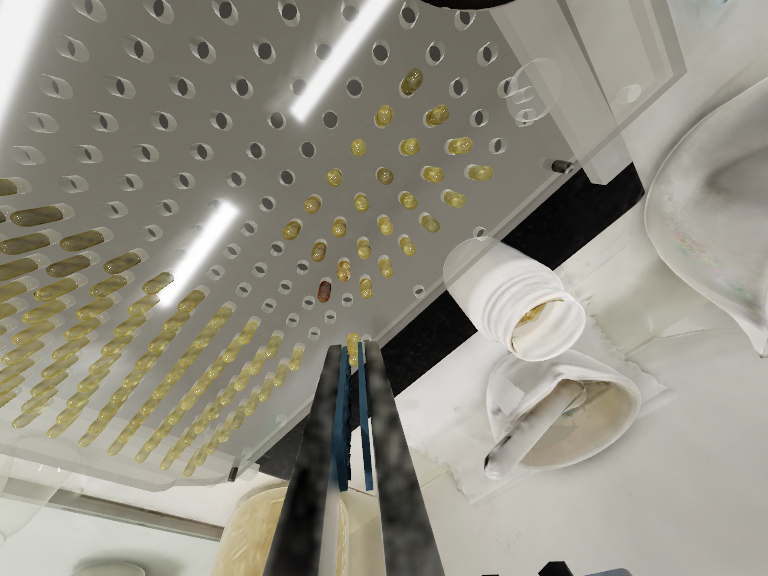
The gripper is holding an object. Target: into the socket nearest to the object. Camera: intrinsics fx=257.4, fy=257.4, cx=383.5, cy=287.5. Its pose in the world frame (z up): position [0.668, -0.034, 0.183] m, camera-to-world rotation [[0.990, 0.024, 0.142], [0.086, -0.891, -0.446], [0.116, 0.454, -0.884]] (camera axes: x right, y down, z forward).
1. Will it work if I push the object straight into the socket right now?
Not yet. Shift the object 3.2 mm left and 3.5 mm closer to the camera. Then push it straight in.
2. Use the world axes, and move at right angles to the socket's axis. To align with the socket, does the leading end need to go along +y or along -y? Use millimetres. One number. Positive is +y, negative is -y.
3.4
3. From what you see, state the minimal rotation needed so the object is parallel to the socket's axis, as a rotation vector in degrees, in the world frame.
[-1, -1, 0]
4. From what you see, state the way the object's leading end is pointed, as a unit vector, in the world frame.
[-0.01, 0.01, -1.00]
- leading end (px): (353, 335)
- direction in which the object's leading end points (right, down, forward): [-0.13, -0.46, 0.88]
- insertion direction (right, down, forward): [-0.12, -0.45, 0.88]
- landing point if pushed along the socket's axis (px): (353, 307)
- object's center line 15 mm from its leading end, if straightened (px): (353, 356)
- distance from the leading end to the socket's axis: 4.7 mm
